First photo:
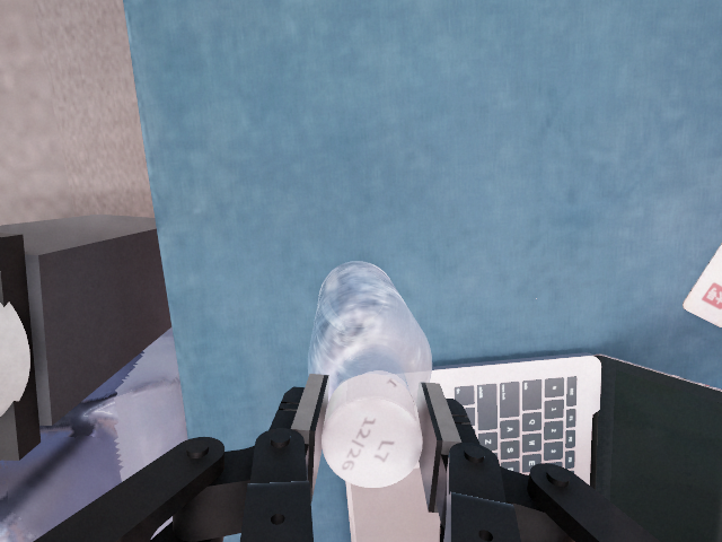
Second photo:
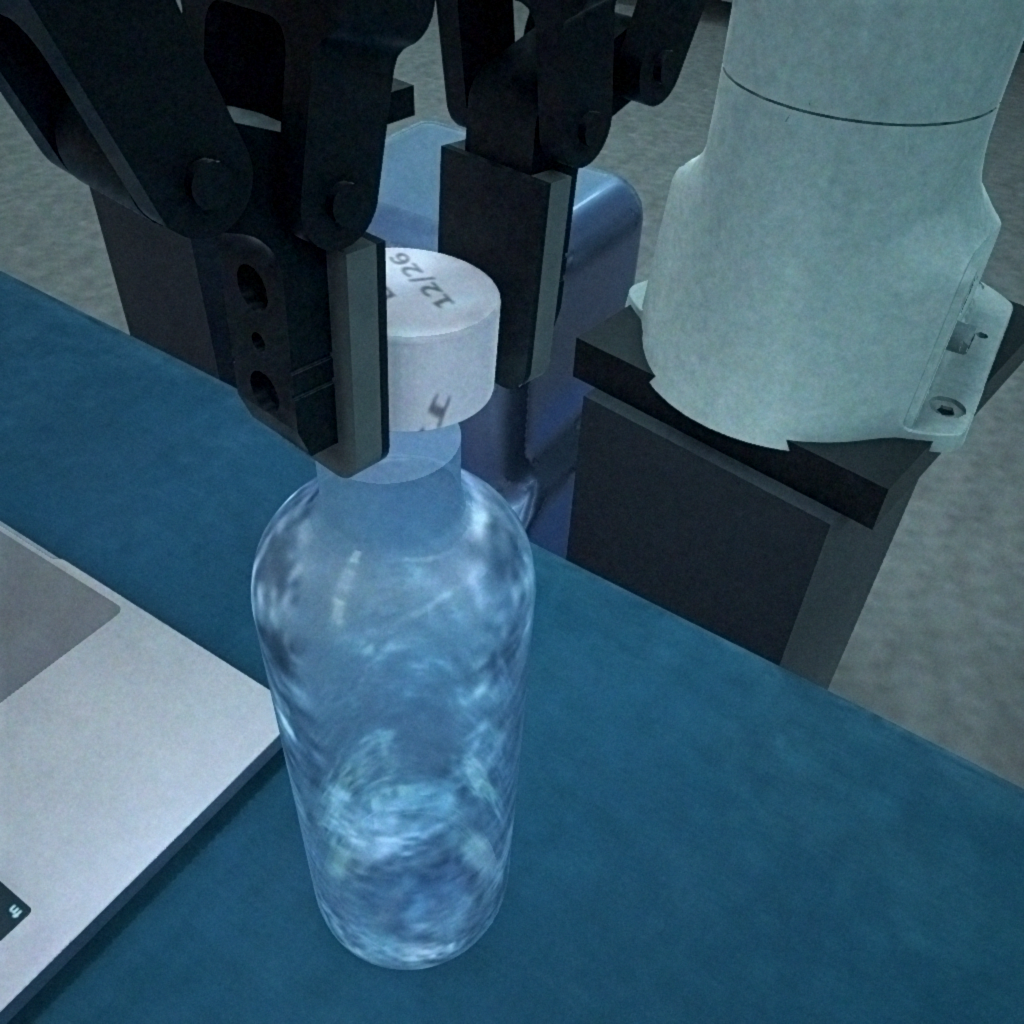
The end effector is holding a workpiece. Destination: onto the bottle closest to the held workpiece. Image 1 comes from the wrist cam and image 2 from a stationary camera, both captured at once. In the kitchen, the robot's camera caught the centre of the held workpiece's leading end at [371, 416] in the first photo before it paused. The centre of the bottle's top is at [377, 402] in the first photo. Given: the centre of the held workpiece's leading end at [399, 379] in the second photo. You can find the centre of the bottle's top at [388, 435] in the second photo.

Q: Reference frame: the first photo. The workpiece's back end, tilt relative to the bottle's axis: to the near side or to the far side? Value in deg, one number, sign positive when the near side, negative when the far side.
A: 1
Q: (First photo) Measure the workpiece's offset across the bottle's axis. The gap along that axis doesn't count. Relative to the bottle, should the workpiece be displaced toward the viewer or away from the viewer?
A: Away from the viewer
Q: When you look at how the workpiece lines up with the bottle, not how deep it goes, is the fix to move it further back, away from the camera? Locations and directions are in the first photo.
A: Yes
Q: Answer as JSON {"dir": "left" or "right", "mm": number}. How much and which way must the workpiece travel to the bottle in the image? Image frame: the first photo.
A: {"dir": "right", "mm": 2.8}
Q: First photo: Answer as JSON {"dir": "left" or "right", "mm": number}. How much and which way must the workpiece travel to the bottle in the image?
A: {"dir": "right", "mm": 2.8}
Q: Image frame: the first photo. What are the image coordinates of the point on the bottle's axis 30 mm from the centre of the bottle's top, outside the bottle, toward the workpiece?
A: [385, 452]
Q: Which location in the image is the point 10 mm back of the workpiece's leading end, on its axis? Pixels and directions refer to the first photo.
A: [371, 432]
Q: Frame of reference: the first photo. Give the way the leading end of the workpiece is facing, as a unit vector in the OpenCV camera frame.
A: [0.03, -0.19, 0.98]
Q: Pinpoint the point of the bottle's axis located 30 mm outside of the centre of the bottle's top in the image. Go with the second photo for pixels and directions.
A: [377, 282]
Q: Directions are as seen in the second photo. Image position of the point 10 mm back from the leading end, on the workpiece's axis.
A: [400, 327]
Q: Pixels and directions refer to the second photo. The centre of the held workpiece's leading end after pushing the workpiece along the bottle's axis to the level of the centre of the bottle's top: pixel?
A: [402, 429]
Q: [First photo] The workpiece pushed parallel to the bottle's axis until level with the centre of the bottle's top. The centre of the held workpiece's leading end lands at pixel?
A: [369, 401]
